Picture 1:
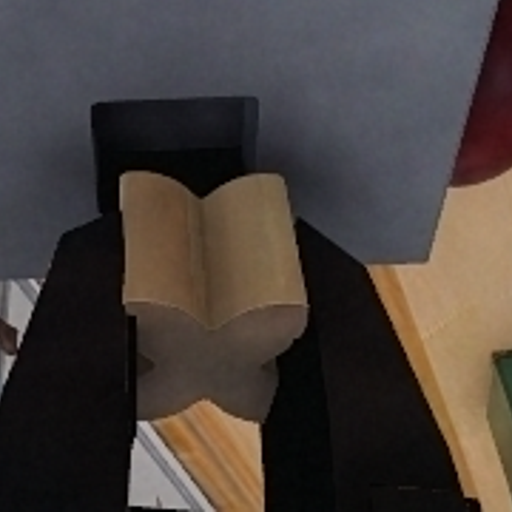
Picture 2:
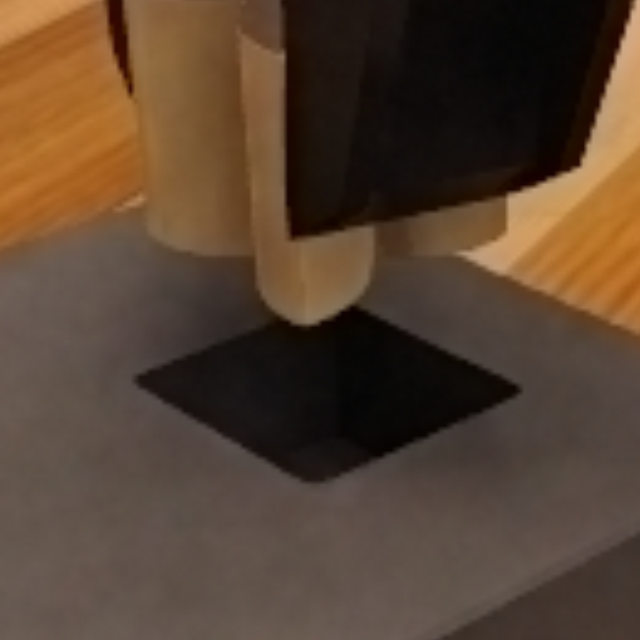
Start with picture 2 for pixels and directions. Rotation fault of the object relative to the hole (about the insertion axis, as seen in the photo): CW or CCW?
CW
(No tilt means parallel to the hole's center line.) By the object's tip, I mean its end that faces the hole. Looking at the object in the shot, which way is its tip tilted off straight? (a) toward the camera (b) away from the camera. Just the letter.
b
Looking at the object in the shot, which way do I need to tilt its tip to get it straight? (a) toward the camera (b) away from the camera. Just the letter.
a
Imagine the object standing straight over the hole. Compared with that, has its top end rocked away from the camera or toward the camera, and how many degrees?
Toward the camera, 5 degrees.
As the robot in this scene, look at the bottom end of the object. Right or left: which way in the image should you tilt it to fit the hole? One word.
left
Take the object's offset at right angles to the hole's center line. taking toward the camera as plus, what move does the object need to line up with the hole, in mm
+3.5 mm
